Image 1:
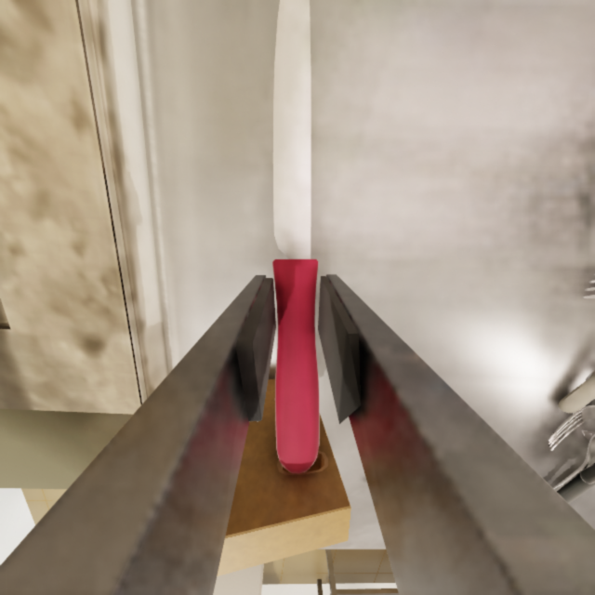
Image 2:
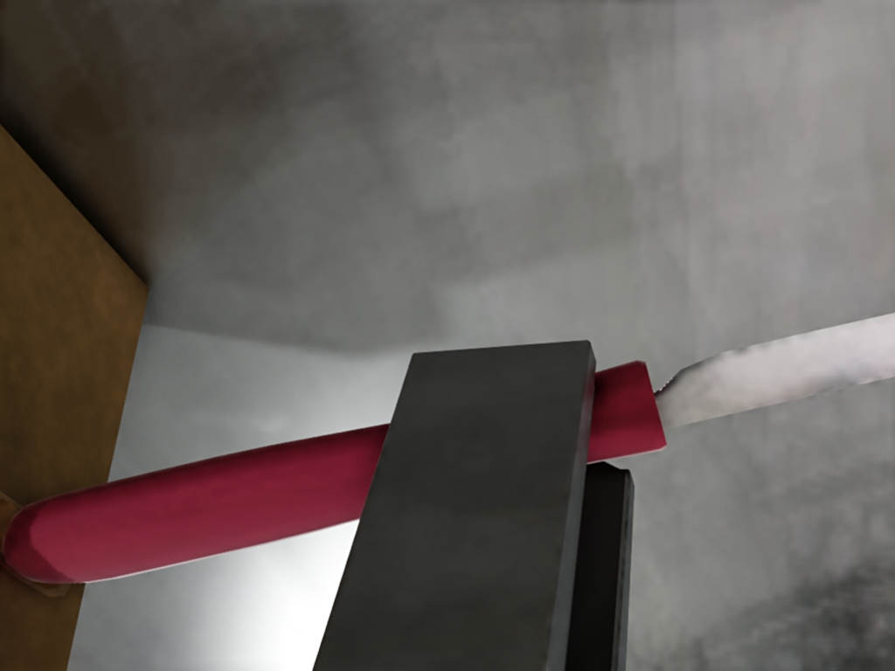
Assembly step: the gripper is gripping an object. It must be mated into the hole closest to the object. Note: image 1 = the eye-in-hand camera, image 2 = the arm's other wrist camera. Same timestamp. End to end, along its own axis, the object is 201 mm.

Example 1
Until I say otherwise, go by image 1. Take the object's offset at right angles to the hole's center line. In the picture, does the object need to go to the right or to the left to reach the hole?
It needs to go to the right.

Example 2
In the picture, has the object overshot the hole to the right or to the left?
It has overshot to the left.

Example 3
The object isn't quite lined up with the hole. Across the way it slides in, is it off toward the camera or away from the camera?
toward

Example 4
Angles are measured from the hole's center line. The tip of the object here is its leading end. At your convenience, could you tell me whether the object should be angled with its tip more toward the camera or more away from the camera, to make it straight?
Away

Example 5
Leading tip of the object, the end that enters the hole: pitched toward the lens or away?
Toward the lens

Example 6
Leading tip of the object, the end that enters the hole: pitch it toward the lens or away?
Away
